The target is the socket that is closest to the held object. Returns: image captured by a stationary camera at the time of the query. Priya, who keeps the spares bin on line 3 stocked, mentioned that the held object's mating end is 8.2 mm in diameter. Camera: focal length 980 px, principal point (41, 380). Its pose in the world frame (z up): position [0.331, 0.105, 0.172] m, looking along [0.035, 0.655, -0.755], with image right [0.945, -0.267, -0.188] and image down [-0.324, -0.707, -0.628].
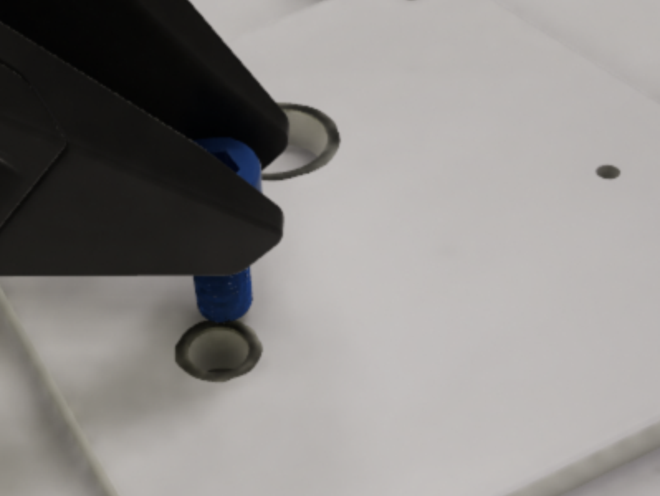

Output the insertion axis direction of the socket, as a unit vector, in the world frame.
[0.00, 0.00, -1.00]
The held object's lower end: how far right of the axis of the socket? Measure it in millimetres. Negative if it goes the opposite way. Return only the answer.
1.5
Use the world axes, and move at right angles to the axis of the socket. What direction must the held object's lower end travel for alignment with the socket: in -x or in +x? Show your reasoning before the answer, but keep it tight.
Move right ≈ -1.5 mm, along [0.94, -0.33, 0.00]
Move away from the camera ≈ -7.3 mm, along [0.33, 0.94, 0.00]
x: -1.5 × 0.94 + -7.3 × 0.33 = -3.8 mm
So: -x
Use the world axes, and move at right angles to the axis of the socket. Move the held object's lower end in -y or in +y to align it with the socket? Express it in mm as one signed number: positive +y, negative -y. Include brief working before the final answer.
Move right ≈ -1.5 mm, along [0.94, -0.33, 0.00]
Move away from the camera ≈ -7.3 mm, along [0.33, 0.94, 0.00]
y: -1.5 × -0.33 + -7.3 × 0.94 = -6.4 mm
So: -6.4
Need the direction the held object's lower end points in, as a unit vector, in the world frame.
[0.06, 0.09, -0.99]
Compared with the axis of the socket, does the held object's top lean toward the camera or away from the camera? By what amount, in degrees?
Toward, 6°
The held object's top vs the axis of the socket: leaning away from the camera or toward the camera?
Toward
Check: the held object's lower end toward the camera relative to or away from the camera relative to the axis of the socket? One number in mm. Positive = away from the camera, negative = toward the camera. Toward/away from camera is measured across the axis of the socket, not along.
7.3
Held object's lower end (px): (224, 301)
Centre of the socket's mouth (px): (218, 349)
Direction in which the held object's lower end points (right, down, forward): [0.22, 0.54, 0.81]
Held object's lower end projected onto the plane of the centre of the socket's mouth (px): (225, 312)
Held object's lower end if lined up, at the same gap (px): (217, 339)
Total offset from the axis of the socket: 7.5 mm
